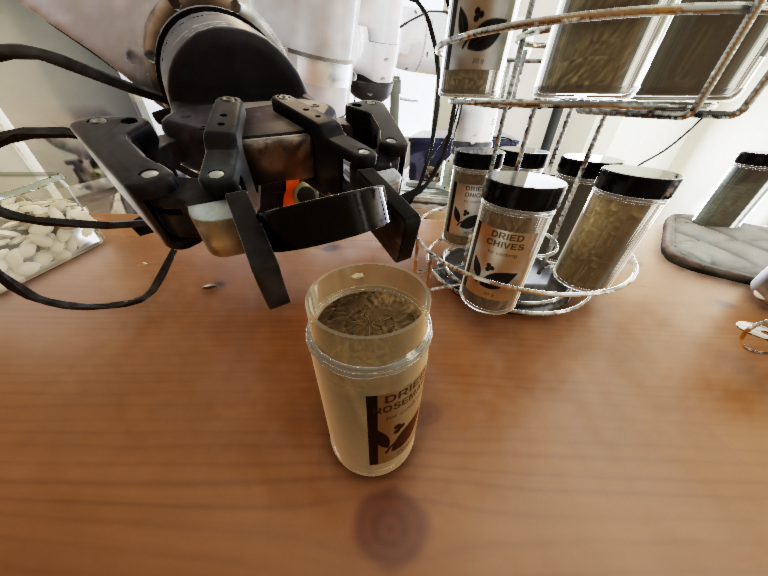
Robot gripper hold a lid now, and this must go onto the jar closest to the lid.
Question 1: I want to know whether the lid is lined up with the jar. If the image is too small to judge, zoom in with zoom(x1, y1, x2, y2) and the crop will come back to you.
zoom(180, 100, 500, 420)
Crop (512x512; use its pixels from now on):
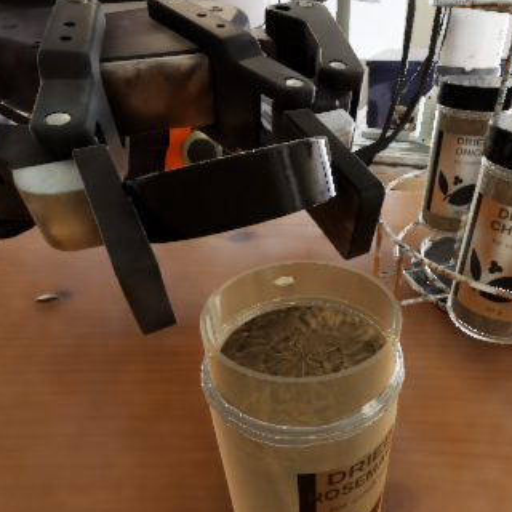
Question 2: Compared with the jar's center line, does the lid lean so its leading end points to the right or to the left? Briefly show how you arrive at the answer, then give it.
Leading end at (242, 214)
10 mm back along its center line: (229, 169)
If it were straight, that would be at (237, 170)
The difference has a component of 8.5 px to the left
At about 4.66 px/mm, that's 8.5 / 4.66 = 1.8 mm
Its top leans asin(1.8 / 10) = 10° that way, so its leading end points to the right
Answer: right
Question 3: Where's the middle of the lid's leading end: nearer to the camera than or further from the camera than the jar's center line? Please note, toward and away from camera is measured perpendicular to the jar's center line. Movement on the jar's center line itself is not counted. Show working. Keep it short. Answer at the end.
Leading end at (242, 214), jar at (302, 309)
Gap along the axis ≈ 11.2 mm
Pushed straight on, it lands at (247, 256)
Its miss has a component of 56.1 px further from the camera
Scale that way ≈ 2.38 px/mm
Offset = 56.1 / 2.38 = 23.6 mm
Answer: further
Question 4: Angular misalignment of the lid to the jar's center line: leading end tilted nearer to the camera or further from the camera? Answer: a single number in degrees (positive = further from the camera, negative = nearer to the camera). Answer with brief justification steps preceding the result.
If it were straight, the lid would be seen about 67° from end-on
It's seen about 84° from end-on
Its top leans 84 - 67 = 17° further from the camera, so its leading end points nearer to the camera
Answer: -17
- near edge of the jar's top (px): (314, 383)
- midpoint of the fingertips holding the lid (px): (274, 262)
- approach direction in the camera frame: [-0.01, 0.82, 0.58]
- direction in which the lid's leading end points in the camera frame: [0.21, 0.91, 0.35]
